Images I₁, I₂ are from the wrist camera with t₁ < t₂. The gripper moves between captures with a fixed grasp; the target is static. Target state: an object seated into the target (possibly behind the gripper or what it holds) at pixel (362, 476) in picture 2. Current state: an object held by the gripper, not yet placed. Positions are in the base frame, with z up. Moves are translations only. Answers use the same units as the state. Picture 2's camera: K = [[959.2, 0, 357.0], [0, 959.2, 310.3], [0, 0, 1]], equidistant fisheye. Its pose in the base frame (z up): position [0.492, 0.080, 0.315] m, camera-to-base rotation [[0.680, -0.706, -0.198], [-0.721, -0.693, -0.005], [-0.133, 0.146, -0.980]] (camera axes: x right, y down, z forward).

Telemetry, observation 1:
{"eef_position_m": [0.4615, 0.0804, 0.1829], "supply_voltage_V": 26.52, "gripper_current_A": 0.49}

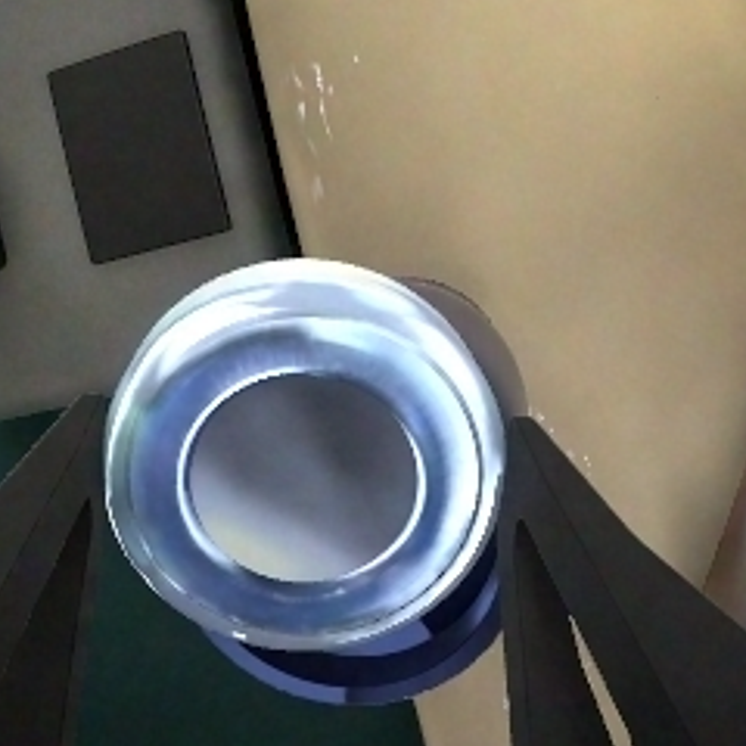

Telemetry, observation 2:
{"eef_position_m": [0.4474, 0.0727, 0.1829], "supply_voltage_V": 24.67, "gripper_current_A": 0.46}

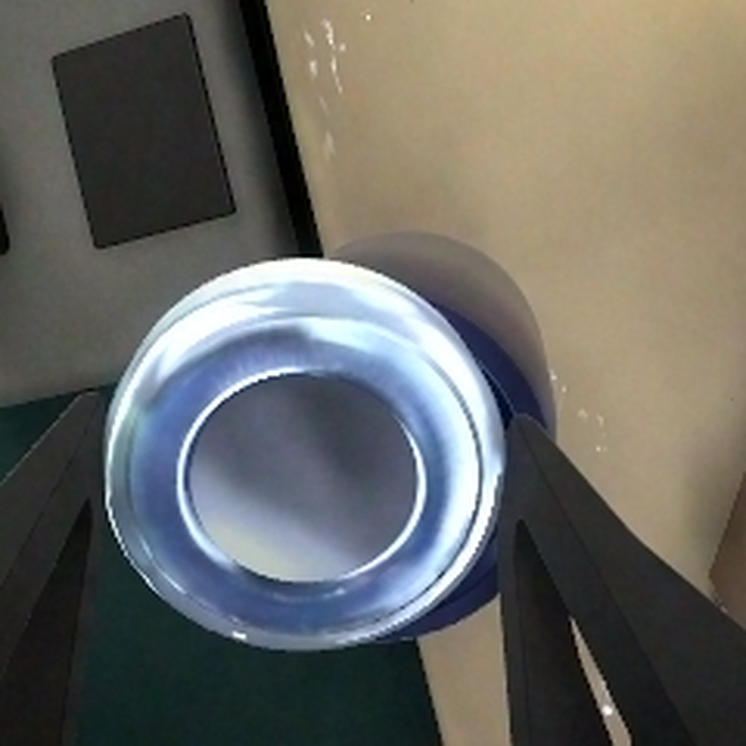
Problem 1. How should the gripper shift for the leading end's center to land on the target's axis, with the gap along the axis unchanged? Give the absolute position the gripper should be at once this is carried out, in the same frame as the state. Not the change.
[0.4409, 0.0588, 0.1829]

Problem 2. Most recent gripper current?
0.46 A
